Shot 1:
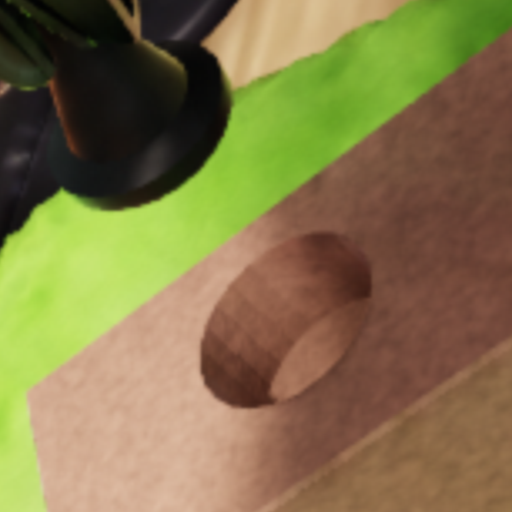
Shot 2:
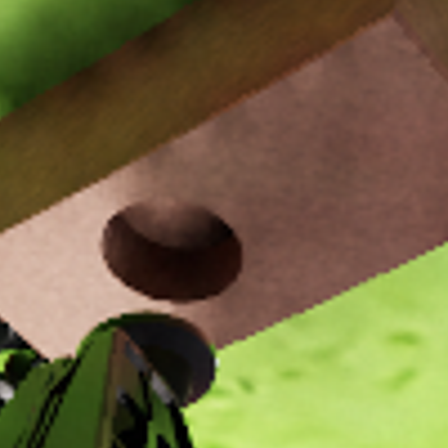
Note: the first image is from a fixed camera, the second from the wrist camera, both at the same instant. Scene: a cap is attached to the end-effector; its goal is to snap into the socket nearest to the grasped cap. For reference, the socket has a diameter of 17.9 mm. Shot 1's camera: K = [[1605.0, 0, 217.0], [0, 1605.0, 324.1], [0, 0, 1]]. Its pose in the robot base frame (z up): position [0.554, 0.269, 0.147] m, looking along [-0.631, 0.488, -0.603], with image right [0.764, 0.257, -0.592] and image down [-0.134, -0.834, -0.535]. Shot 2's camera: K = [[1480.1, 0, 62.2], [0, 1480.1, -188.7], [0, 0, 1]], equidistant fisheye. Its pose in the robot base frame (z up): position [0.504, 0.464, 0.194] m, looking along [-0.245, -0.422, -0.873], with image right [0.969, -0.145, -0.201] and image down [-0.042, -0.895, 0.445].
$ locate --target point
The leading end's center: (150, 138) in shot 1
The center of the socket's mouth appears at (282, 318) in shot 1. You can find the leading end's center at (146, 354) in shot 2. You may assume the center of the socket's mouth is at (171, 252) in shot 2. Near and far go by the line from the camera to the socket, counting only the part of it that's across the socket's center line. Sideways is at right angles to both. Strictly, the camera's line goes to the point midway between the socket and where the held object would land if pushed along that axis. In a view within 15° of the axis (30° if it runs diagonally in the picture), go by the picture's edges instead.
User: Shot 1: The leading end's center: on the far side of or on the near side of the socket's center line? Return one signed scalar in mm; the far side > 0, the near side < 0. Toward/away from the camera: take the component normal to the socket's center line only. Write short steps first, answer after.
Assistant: Shot 1: leading end at (150, 138), socket at (282, 318)
Shot 2: leading end at (146, 354), socket at (171, 252)
Let g be the gap along the axis, d the offset away from shot 1's camera, and s the offset downward in shot 1
s ≈ -3.1 mm
In shot 1 it looks 17.3 mm out along the axis: 0.78 g + 0.62 d + 0.01 s = 17.3
In shot 2 it looks -0.3 mm across the axis (right is positive): -0.9 d - 0.44 s = -0.3
Solving: g = 20.7 mm, d = 1.8 mm
Answer: 1.8
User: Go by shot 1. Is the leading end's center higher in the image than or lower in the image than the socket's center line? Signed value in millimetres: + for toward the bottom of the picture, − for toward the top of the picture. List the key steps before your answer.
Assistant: Leading end at (150, 138), socket at (282, 318)
Gap along the axis ≈ 20.7 mm
Pushed straight in, it lands at (297, 283)
Its miss has a component of 35.7 px toward the top of the picture
Scale that way ≈ 11.6 px/mm
Offset = 35.7 / 11.6 = 3.1 mm
Answer: -3.1
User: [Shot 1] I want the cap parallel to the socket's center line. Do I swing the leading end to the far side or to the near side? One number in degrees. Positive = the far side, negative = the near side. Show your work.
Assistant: If it were straight, the cap would be seen about 59° from end-on
It's seen about 53° from end-on
Its tail end leans 59 - 53 = 6° to the near side, so its leading end points to the far side
Answer: -6
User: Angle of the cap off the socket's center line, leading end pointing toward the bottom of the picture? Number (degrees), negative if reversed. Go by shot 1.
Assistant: 6
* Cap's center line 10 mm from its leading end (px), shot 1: (84, 54)
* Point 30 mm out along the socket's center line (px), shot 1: (54, 101)
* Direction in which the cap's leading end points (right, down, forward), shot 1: [0.47, 0.55, 0.69]
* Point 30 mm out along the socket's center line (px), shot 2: (130, 436)
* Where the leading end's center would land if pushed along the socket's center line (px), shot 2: (172, 231)
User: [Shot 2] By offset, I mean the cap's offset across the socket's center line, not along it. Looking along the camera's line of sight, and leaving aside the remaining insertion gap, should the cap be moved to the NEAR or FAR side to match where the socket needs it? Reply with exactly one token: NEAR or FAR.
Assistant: FAR
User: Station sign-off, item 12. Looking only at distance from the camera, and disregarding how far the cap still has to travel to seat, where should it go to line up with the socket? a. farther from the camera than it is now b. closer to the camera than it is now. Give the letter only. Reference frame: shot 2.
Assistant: a
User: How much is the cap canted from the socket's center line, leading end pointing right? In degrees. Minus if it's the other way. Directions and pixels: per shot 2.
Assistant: -9
